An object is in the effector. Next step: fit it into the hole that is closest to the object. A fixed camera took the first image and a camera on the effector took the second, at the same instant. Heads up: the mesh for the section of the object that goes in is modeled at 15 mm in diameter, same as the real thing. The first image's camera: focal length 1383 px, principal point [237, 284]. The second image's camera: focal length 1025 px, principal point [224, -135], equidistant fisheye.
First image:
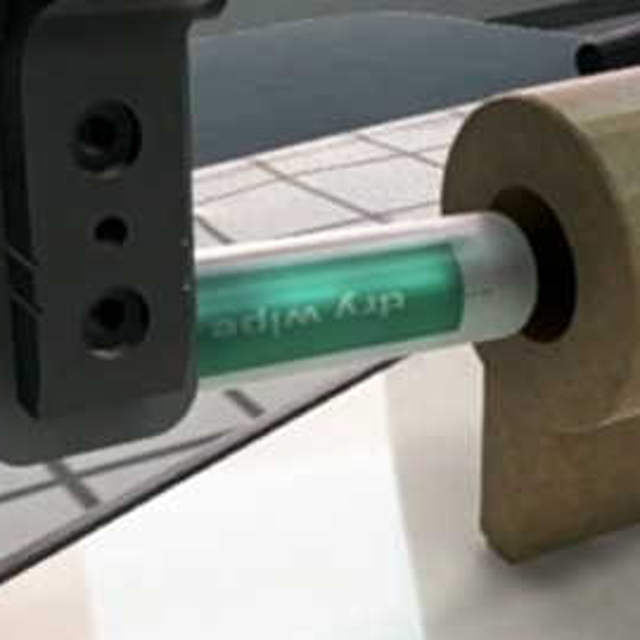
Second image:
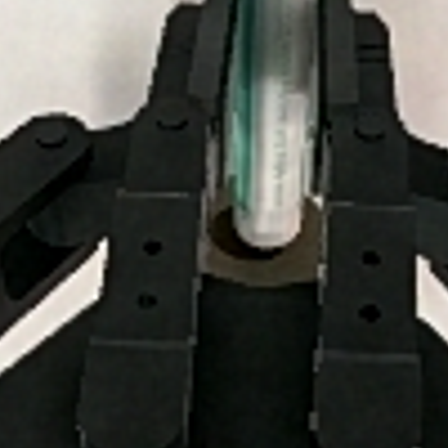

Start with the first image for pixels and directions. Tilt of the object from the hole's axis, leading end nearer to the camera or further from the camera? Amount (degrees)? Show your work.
If it were straight, the object would be seen about 59° from end-on
It's seen about 53° from end-on
Its back end leans 59 - 53 = 6° nearer to the camera, so its leading end points further from the camera
So: 6° further

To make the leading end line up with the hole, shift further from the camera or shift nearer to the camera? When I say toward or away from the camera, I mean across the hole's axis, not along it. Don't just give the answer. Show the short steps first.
The first image: leading end at [501, 273], hole at [528, 265]
The second image: leading end at [267, 225], hole at [250, 232]
Let g be the gap along the axis, d the offset away from the first image's camera, and s the offset downward in the first image
s ≈ 0.2 mm
In the first image it looks 3.2 mm out along the axis: 0.85 g + 0.52 d = 3.2
In the second image it looks 3.6 mm across the axis (right is positive): 0.9 d - 0.44 s = 3.6
Solving: g = 1.3 mm, d = 4.1 mm
So: Nearer

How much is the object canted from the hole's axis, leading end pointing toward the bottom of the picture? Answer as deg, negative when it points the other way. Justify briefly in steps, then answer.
Leading end at [501, 273]
30 mm back along its center line: [281, 309]
If it were straight, that would be at [272, 329]
The difference has a component of 18.0 px toward the top of the picture
At about 9.08 px/mm, that's 18.0 / 9.08 = 2.0 mm
Its back end leans asin(2.0 / 30) = 4° that way, so its leading end points toward the bottom of the picture
So: 4
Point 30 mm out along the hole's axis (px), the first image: [295, 322]
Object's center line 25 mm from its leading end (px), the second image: [271, 151]
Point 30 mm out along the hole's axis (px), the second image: [265, 133]
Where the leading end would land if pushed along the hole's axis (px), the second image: [266, 228]
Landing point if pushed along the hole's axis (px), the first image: [510, 270]

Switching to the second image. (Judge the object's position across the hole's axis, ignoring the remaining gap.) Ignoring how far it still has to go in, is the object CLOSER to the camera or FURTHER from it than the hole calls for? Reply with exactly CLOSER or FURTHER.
FURTHER

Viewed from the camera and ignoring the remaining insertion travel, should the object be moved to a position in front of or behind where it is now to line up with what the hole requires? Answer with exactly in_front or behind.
in_front

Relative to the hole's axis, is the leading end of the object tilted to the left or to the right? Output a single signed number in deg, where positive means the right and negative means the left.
4

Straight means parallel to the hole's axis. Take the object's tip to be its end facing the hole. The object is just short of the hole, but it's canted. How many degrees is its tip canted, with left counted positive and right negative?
-4°
